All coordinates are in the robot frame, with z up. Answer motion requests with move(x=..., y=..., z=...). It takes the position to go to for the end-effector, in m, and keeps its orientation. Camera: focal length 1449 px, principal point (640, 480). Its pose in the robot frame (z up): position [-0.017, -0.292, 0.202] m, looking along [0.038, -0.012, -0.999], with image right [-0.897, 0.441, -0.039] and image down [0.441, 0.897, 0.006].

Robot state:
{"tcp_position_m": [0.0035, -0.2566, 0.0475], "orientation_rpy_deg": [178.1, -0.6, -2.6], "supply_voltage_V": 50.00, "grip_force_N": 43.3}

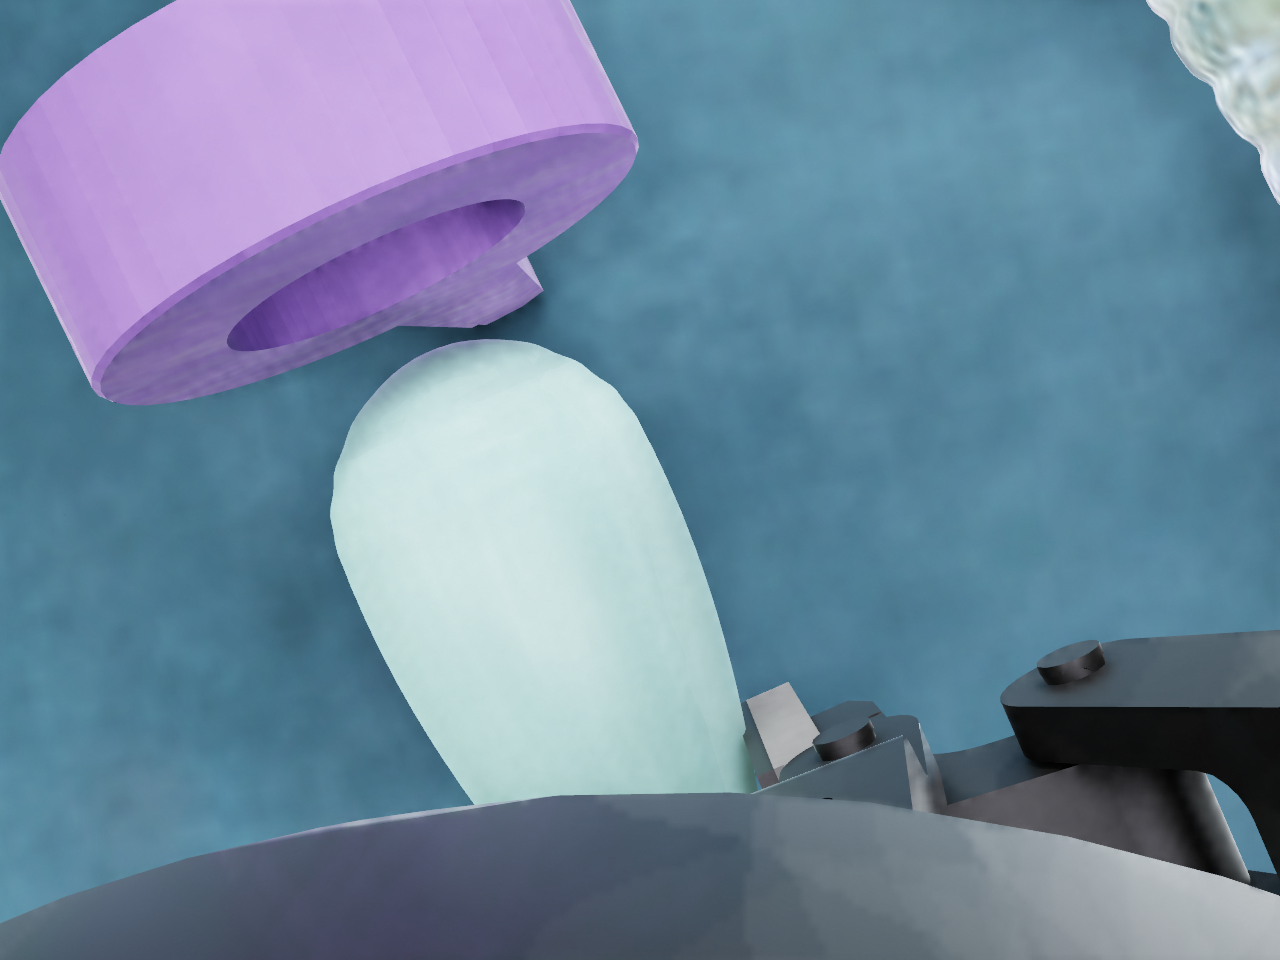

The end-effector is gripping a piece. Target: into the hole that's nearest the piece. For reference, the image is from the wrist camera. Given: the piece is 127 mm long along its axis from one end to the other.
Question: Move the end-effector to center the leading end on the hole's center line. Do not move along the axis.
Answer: move(x=0.0051, y=-0.2566, z=0.0434)
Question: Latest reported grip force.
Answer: 43.3 N
